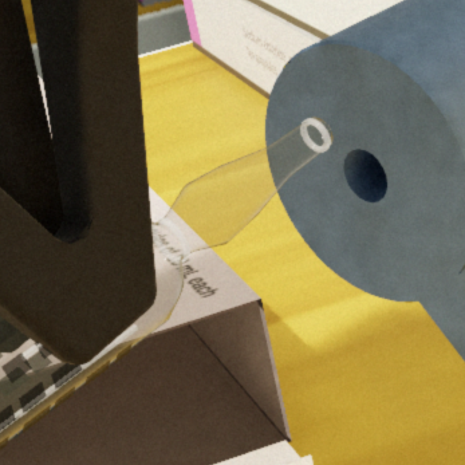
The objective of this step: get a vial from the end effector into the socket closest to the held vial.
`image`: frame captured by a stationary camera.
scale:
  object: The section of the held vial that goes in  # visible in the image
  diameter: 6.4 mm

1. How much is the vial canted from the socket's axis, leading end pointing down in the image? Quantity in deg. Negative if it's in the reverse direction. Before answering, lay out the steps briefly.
Leading end at [329, 125]
50 mm back along its center line: [69, 312]
If it were straight, that would be at [60, 267]
The difference has a component of 43.5 px down in the image
At about 8.05 px/mm, that's 43.5 / 8.05 = 5.4 mm
Its back end leans asin(5.4 / 50) = 6° that way, so its leading end points up in the image
Answer: -6
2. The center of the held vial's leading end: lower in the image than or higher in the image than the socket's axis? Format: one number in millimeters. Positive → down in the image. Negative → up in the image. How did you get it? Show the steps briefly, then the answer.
Leading end at [329, 125], socket at [365, 175]
Gap along the axis ≈ 3.4 mm
Pushed straight in, it lands at [345, 116]
Its miss has a component of 61.4 px up in the image
Scale that way ≈ 7.05 px/mm
Offset = 61.4 / 7.05 = 8.7 mm
Answer: -8.7
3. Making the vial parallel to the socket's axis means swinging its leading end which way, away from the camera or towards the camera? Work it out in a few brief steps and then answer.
If it were straight, the vial would be seen about 48° from end-on
It's seen about 53° from end-on
Its back end leans 53 - 48 = 5° away from the camera, so its leading end points towards the camera
Answer: Away
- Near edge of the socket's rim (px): [382, 166]
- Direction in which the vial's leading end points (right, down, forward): [0.67, -0.52, 0.52]
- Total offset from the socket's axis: 9.0 mm
